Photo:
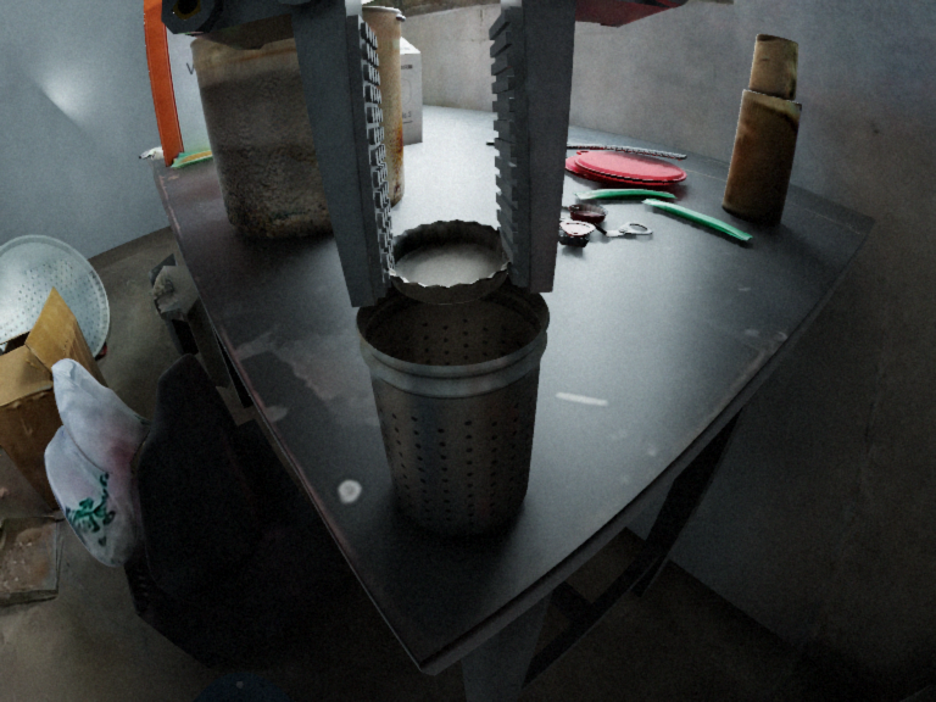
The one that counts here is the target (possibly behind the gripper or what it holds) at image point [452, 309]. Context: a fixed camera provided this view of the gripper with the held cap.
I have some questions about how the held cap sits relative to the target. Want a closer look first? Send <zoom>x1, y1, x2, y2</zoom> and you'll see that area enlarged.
<zoom>260, 90, 640, 470</zoom>
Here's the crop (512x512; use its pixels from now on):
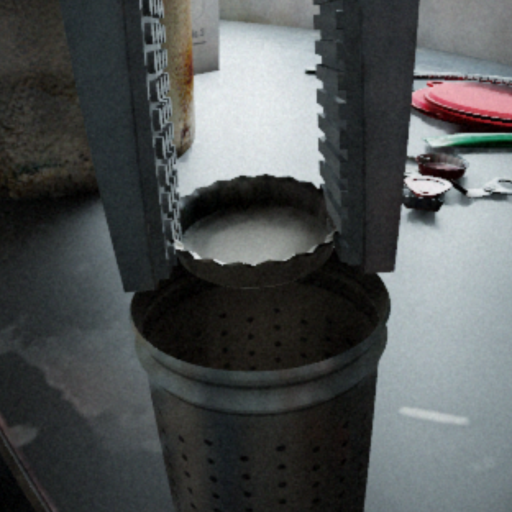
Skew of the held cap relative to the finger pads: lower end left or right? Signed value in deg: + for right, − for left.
0
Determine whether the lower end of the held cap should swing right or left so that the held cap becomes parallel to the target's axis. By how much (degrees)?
Left, 1°
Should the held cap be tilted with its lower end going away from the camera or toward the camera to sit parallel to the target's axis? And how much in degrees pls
Toward, 5°
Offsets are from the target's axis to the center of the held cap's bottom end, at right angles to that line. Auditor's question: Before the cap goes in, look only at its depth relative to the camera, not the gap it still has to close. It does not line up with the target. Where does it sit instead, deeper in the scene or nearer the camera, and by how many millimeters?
Deeper in the scene, 13.1 mm
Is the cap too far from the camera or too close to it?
Too far from the camera, by 13.1 mm.
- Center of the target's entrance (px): (259, 294)
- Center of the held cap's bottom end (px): (255, 246)
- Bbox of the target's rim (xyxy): [132, 239, 386, 372]
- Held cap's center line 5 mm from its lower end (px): (253, 219)
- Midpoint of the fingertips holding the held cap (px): (254, 234)
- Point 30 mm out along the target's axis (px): (250, 88)
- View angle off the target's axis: 59°
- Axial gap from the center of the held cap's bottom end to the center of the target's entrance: 1.3 mm
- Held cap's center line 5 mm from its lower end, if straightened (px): (254, 218)
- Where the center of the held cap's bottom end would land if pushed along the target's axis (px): (255, 253)
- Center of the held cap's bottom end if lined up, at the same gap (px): (258, 286)
